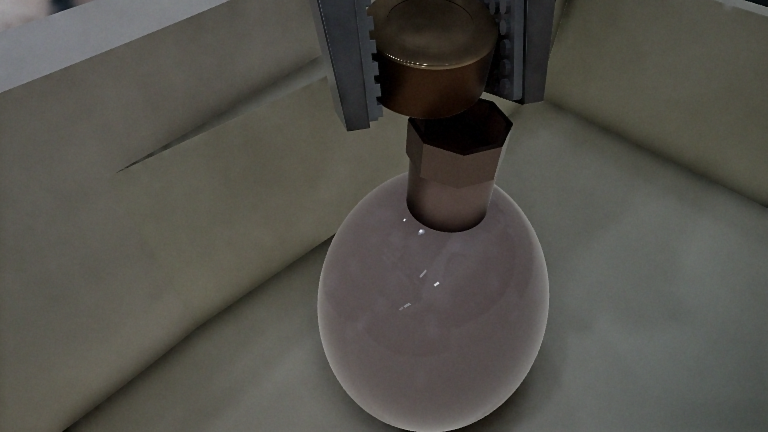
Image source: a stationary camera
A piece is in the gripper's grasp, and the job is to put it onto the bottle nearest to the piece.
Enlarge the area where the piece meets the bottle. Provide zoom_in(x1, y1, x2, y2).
zoom_in(270, 0, 580, 310)
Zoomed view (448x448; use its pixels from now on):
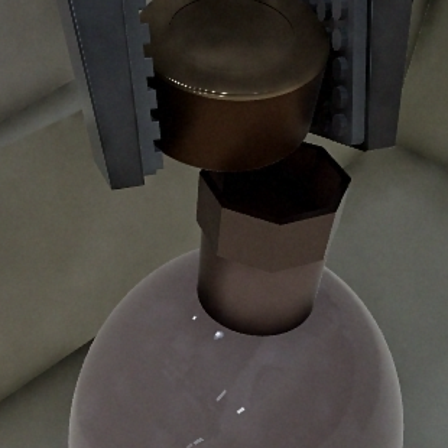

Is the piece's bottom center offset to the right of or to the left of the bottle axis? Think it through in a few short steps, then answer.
Bottom at [222, 111], bottle at [275, 175]
Gap along the axis ≈ 4.1 mm
Pushed straight on, it lands at [220, 133]
Its miss has a component of 60.2 px to the left
Scale that way ≈ 6.12 px/mm
Offset = 60.2 / 6.12 = 9.8 mm
Final answer: Left

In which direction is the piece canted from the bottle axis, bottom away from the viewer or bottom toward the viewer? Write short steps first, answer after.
If it were straight, the piece would be seen about 59° from end-on
It's seen about 51° from end-on
Its top leans 59 - 51 = 8° toward the viewer, so its bottom points away from the viewer
Final answer: Away

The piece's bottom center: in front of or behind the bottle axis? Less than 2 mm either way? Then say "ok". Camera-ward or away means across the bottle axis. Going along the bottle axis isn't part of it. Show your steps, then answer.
Bottom at [222, 111], bottle at [275, 175]
Gap along the axis ≈ 4.1 mm
Pushed straight on, it lands at [220, 133]
Its miss has a component of 36.4 px away from the viewer
Scale that way ≈ 3.52 px/mm
Offset = 36.4 / 3.52 = 10.3 mm
Final answer: Behind

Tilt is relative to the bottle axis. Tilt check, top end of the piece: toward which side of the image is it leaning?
Right

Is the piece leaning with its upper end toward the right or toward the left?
Its upper end is leaning toward the right.

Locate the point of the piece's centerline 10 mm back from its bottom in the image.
[228, 58]

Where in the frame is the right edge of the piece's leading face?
[310, 122]

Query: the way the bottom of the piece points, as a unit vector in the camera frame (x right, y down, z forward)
[-0.02, 0.55, 0.83]

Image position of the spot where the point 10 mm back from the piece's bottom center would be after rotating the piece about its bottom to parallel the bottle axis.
[227, 53]
